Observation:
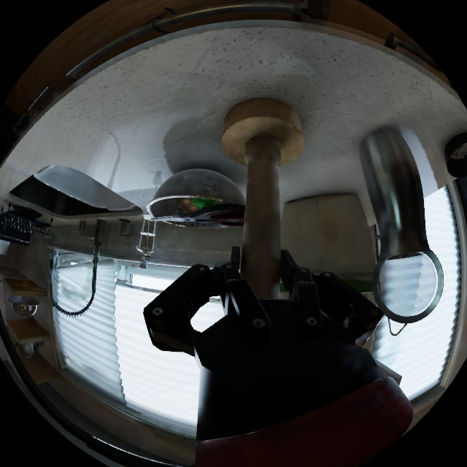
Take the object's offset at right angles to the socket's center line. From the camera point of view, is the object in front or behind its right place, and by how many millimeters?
In front, 2.9 mm
